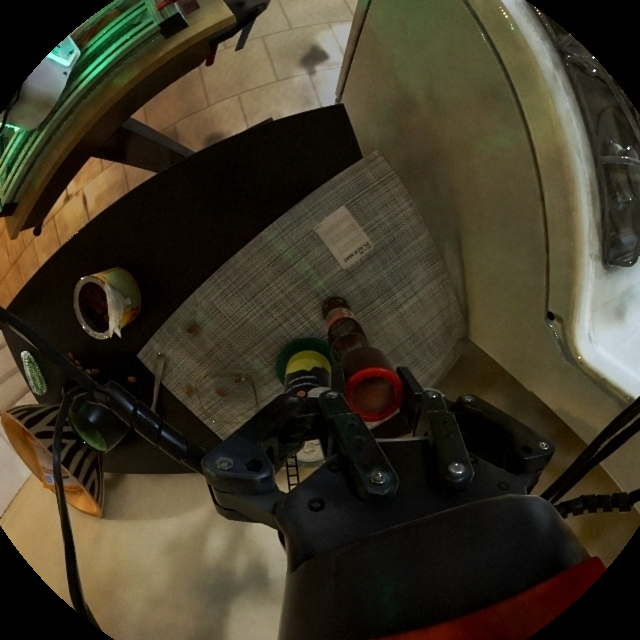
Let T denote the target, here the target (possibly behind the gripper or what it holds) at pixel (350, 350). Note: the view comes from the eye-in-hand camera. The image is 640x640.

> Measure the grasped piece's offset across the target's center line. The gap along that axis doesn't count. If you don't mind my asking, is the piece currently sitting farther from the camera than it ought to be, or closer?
farther

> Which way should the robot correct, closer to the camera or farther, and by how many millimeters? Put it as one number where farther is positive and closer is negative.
-2.8 mm

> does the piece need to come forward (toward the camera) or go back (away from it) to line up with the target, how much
forward, 2.8 mm

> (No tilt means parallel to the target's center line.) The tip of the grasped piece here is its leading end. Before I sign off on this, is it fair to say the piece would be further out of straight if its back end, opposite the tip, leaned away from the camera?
No

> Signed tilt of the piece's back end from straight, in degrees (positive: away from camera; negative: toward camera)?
-8°

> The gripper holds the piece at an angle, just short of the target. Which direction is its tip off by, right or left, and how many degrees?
Right, 2 degrees

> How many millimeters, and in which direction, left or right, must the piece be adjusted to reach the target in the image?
5.1 mm, left

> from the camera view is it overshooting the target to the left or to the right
to the right

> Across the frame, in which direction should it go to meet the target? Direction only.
left
